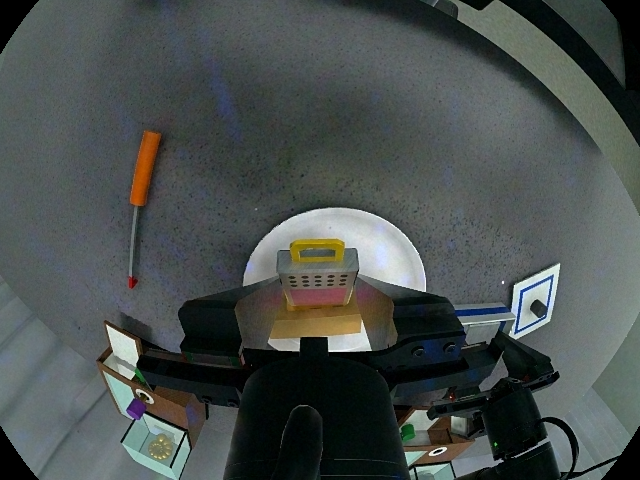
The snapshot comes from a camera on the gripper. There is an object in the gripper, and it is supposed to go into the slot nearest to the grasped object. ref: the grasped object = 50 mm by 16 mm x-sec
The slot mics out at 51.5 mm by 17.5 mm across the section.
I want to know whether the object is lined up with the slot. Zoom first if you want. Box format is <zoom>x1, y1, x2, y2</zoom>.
<zoom>270, 220, 430, 380</zoom>
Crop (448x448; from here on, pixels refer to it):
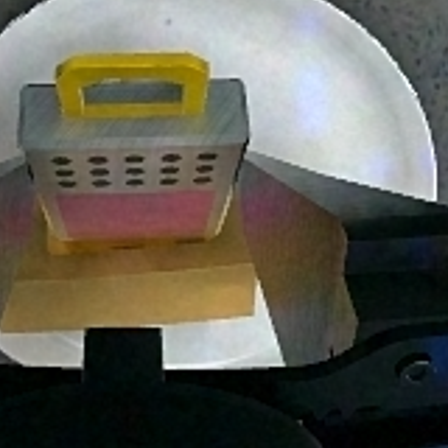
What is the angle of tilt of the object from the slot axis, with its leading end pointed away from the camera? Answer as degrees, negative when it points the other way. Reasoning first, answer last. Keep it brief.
If it were straight, the object would be seen about 27° from end-on
It's seen about 19° from end-on
Its back end leans 27 - 19 = 8° nearer to the camera, so its leading end points further from the camera
=> +8
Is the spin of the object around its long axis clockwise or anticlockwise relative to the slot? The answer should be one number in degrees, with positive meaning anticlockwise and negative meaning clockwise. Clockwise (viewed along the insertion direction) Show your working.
Across its leading end, its midline runs from (54, 217) to (217, 212)
Matched to the slot, that would run from (54, 218) to (217, 210)
So it's rolled about 1° clockwise
=> -1
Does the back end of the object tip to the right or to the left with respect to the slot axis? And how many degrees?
4° right
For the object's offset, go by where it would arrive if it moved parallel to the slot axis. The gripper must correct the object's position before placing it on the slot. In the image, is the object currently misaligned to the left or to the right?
To the right
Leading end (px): (135, 215)
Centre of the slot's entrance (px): (128, 223)
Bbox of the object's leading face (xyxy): [53, 188, 219, 241]
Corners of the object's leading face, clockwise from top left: (54, 193), (215, 188), (219, 237), (53, 241)
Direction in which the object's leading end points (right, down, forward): [0.00, 0.52, 0.85]
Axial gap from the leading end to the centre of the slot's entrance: 4.9 mm
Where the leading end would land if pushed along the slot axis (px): (137, 222)
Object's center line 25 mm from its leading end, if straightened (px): (125, 175)
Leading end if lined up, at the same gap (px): (126, 216)
